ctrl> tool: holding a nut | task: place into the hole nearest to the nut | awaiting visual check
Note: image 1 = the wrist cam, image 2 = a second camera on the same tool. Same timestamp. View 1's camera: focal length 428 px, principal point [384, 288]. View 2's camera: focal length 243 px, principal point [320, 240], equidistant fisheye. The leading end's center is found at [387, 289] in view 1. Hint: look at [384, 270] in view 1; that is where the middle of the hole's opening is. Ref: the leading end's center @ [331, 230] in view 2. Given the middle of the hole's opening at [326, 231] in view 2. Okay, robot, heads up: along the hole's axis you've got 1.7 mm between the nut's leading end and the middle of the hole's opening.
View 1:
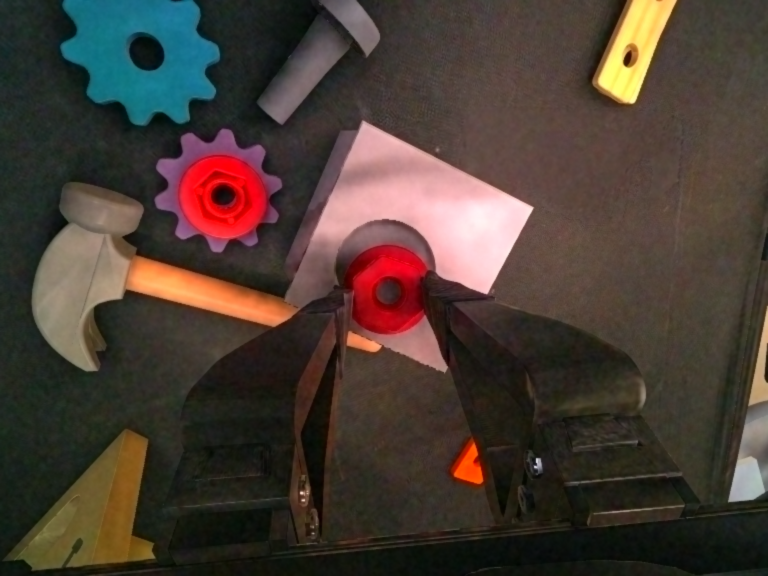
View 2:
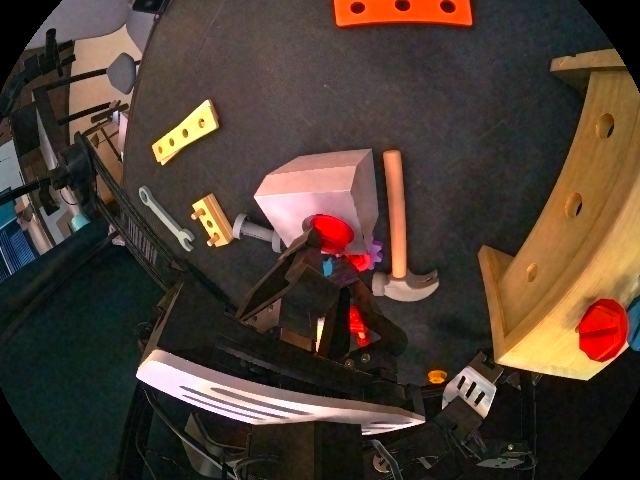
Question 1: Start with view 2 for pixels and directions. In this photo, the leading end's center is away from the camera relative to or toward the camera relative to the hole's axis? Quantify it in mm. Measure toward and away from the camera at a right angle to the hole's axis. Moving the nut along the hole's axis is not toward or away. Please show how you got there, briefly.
Leading end at [331, 230], hole at [326, 231]
Gap along the axis ≈ 1.7 mm
Pushed straight in, it lands at [332, 228]
Its miss has a component of 4.8 px toward the camera
Scale that way ≈ 0.79 px/mm
Offset = 4.8 / 0.79 = 6.1 mm
Answer: toward, 6.1 mm
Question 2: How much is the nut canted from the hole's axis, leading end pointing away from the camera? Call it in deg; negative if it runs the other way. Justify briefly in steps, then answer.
If it were straight, the nut would be seen about 54° from end-on
It's seen about 58° from end-on
Its rear end leans 58 - 54 = 4° away from the camera, so its leading end points toward the camera
Answer: -4
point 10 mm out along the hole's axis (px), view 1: [385, 275]
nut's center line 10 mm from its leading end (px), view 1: [388, 293]
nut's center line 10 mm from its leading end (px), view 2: [327, 241]
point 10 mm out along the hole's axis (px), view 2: [323, 242]
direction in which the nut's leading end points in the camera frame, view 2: [0.32, -0.82, 0.48]
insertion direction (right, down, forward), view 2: [0.25, -0.80, 0.55]
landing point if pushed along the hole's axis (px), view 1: [387, 288]
